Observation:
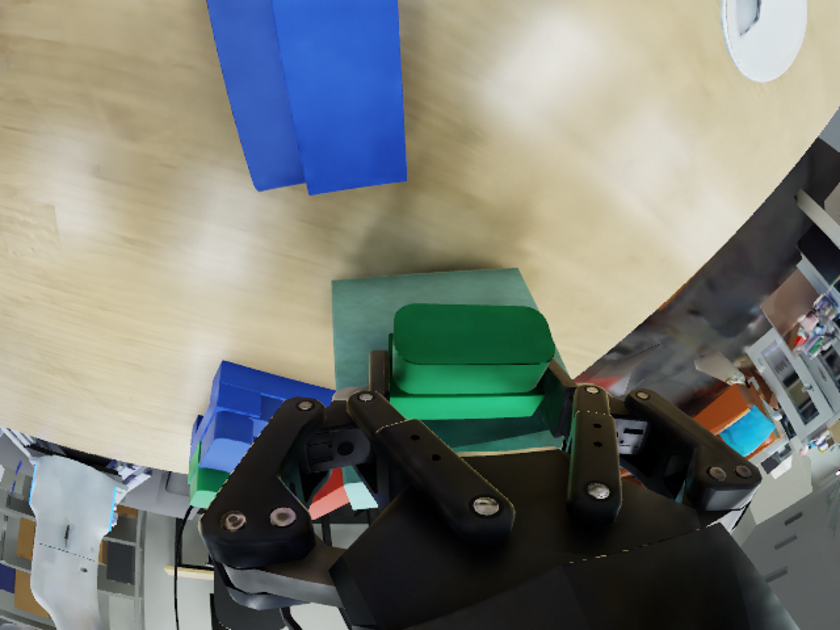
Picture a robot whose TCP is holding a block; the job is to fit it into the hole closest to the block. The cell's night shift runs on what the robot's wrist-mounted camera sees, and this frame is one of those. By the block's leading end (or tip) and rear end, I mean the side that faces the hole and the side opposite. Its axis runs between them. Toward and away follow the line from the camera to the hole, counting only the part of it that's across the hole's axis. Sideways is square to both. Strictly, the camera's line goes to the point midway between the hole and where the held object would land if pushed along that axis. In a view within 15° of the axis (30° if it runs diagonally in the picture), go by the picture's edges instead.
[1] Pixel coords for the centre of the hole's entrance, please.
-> (488, 405)

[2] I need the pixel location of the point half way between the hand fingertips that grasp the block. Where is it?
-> (460, 368)

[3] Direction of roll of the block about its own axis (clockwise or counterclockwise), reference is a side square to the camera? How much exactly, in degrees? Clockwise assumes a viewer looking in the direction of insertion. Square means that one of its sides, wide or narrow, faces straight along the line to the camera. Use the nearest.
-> 21° counterclockwise

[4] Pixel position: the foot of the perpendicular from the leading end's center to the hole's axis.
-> (490, 401)

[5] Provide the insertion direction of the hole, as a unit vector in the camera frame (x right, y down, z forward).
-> [-0.07, 0.66, 0.75]

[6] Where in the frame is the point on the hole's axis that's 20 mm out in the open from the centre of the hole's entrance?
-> (499, 381)

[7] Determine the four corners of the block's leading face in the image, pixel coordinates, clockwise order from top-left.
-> (387, 357), (519, 358), (532, 416), (387, 419)

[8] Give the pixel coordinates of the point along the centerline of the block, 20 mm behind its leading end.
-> (467, 362)

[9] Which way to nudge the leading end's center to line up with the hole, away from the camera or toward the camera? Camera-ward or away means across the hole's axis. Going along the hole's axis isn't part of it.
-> toward

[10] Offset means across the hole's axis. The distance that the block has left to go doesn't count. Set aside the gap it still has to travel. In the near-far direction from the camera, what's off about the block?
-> It's too far from the camera.

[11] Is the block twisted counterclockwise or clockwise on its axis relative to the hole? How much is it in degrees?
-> 8° clockwise

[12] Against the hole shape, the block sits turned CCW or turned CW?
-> CW
